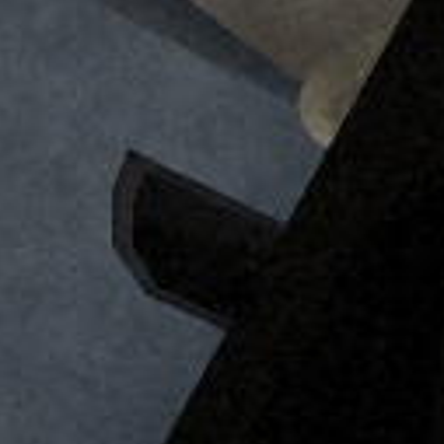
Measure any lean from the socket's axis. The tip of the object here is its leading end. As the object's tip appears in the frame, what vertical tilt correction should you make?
Tip tilted up
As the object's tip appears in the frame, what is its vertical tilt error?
Tip tilted down
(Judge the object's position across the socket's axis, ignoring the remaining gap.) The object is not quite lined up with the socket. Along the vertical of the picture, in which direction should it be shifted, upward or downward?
Downward
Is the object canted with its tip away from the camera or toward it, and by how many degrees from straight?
Tip away from the camera, 3.9°
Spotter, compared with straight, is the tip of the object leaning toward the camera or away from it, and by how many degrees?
Away from the camera, 3.9°
